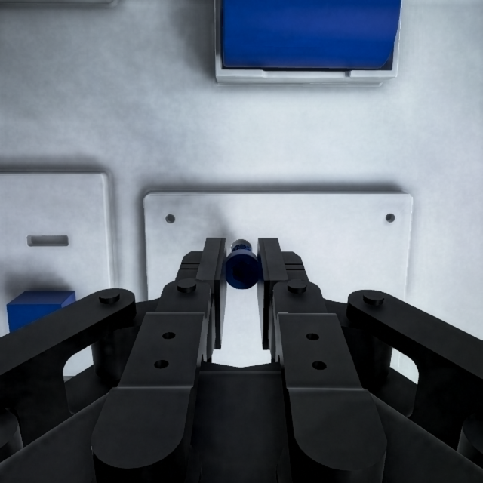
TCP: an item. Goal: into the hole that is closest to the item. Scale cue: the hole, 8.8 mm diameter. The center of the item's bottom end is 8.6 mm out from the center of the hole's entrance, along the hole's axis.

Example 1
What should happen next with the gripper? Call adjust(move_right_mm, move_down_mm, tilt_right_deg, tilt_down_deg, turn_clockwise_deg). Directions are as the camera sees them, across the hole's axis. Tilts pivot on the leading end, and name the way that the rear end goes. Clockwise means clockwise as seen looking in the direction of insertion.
adjust(0.1, 0.4, 1, 2, 0)
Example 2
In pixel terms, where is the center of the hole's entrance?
[241, 249]
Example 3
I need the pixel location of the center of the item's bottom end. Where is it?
[241, 253]
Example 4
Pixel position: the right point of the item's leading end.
[251, 253]
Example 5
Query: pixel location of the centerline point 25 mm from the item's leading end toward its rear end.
[242, 269]
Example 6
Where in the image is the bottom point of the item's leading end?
[241, 263]
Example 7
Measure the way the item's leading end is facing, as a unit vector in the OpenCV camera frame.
[-0.01, -0.19, 0.98]
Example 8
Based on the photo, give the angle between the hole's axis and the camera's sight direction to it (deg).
14°
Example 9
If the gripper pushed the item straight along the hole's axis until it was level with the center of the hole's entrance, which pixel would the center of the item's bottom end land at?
[240, 248]
